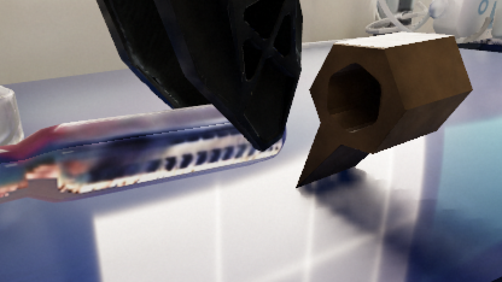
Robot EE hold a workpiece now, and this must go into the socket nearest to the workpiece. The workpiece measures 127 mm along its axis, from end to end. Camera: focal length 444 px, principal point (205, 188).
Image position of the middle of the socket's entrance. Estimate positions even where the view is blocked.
(352, 98)
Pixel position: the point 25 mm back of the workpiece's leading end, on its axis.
(197, 141)
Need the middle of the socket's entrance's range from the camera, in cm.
15.0 cm
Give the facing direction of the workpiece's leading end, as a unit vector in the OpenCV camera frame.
[0.83, -0.20, 0.52]
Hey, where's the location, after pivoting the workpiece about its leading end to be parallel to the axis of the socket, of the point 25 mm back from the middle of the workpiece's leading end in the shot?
(198, 148)
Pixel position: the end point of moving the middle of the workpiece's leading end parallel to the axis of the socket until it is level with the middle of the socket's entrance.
(352, 107)
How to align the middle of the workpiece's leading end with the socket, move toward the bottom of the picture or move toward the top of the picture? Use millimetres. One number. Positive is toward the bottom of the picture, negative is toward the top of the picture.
-2.6
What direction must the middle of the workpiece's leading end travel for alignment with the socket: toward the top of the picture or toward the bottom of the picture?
Up
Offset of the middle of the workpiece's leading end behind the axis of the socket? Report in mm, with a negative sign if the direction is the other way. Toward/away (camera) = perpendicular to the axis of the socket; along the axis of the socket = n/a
0.5
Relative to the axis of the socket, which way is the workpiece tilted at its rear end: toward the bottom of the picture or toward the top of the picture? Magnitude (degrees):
4° up
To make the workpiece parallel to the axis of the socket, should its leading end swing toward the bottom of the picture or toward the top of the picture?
Up
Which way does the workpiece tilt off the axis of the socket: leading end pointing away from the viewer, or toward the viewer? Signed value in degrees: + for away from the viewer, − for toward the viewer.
1
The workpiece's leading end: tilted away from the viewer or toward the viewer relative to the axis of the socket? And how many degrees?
1° away
